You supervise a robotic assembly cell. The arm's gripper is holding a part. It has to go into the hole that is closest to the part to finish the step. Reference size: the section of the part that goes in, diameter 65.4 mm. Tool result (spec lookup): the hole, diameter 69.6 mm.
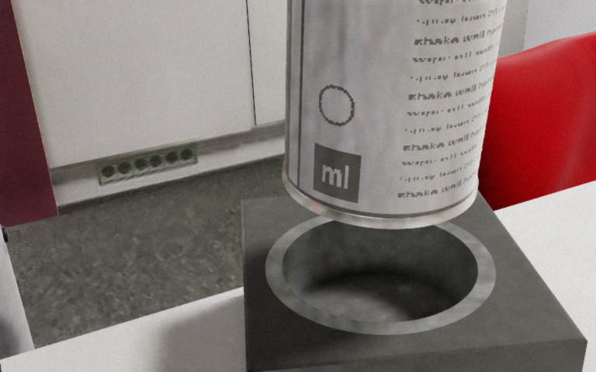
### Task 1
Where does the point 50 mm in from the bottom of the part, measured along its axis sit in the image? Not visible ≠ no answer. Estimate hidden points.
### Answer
(391, 32)
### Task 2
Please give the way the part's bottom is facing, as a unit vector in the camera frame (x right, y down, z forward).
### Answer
[-0.02, 0.88, 0.48]
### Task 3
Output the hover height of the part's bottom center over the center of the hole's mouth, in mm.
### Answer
33.5 mm
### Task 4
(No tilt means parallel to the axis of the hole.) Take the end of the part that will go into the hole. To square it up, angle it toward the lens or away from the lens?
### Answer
Toward the lens
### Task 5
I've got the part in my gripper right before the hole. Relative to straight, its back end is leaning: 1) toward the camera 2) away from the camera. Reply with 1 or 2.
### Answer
1
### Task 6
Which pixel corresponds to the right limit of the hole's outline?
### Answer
(477, 264)
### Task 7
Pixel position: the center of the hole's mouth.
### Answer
(378, 262)
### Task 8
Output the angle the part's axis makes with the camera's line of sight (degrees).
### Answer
62°
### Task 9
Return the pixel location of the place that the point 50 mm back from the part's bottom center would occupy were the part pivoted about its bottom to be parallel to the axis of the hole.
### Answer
(380, 31)
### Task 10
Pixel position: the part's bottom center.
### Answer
(378, 177)
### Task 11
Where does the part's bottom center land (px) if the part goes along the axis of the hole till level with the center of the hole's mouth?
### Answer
(377, 260)
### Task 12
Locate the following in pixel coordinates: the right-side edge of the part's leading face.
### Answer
(476, 184)
